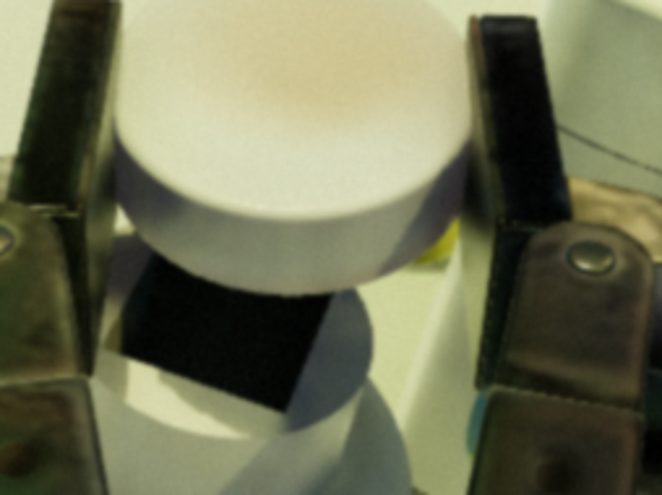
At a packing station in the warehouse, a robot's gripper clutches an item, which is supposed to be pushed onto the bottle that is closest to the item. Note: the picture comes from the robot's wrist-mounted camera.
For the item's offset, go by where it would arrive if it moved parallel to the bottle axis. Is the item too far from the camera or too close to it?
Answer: Too far from the camera, by 9.7 mm.
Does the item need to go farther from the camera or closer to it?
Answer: Closer to the camera, by 9.7 mm.
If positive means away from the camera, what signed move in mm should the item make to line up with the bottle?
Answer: -9.7 mm
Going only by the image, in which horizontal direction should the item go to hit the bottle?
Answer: Leftward
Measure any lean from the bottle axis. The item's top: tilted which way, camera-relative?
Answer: Toward the camera.
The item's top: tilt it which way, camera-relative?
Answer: Away from the camera.
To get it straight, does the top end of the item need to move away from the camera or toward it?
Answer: Away
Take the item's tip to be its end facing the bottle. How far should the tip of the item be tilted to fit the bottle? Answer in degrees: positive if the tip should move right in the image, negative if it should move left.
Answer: -10°
